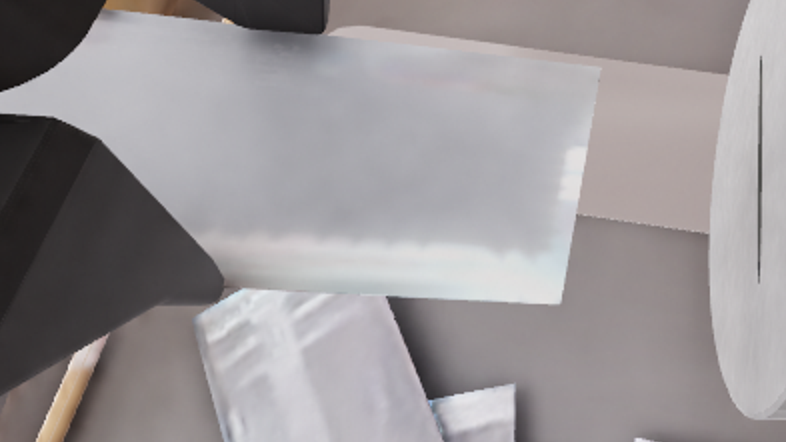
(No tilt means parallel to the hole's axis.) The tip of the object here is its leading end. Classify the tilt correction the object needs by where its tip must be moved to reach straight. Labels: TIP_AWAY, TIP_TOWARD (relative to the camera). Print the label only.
TIP_AWAY
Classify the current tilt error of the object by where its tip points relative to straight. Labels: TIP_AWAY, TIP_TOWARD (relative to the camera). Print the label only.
TIP_TOWARD
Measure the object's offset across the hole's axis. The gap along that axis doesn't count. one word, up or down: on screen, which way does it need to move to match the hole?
up
